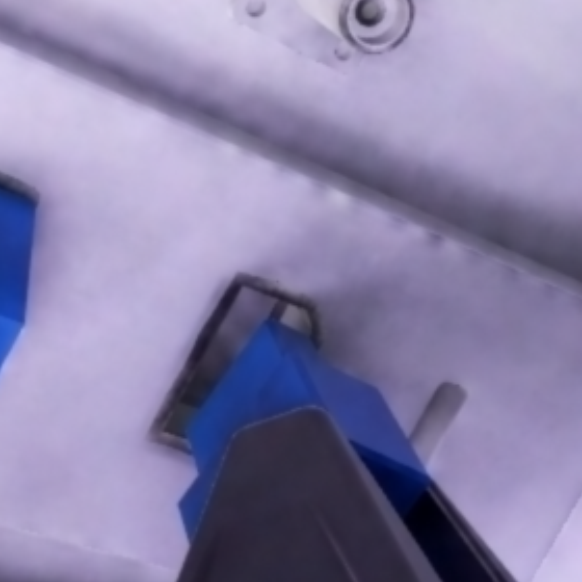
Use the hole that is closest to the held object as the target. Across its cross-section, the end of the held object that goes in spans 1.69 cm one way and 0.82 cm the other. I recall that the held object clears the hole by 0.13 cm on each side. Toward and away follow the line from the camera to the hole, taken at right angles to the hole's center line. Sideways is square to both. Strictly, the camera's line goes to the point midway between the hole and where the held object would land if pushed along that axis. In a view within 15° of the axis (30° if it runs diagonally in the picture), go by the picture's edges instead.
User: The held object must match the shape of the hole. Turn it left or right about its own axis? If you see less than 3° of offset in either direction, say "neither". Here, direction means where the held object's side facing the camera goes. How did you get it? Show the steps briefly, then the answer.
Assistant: Across its leading end, its midline runs from (211, 446) to (295, 328)
Matched to the hole, that would run from (216, 448) to (290, 326)
So it's rolled about 5° right
Final answer: left

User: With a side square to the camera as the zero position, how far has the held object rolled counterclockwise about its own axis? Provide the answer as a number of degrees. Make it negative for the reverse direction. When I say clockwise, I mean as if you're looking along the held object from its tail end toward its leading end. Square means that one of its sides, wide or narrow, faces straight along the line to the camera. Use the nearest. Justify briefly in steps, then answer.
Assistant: Across its leading end, its midline runs from (211, 446) to (295, 328)
Square to the camera, that would run from (183, 420) to (320, 356)
So it's rolled about 35° counterclockwise
Final answer: +35

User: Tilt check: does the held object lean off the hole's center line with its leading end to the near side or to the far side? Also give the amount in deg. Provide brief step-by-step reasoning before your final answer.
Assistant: If it were straight, the held object would be seen about 36° from end-on
It's seen about 38° from end-on
Its tail end leans 38 - 36 = 2° to the far side, so its leading end points to the near side
Final answer: near side, 2°

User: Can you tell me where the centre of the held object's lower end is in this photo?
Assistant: (253, 388)

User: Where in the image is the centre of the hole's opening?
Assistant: (244, 373)

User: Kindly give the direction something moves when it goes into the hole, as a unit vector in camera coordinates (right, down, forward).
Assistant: [-0.31, -0.25, 0.92]

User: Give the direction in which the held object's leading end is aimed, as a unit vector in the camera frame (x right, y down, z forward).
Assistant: [-0.27, -0.30, 0.92]

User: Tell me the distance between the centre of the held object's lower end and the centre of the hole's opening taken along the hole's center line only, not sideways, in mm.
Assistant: 3.1 mm

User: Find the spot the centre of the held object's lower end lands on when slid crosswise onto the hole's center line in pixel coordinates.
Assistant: (251, 388)

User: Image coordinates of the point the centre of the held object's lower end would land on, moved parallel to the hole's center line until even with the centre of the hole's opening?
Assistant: (245, 373)
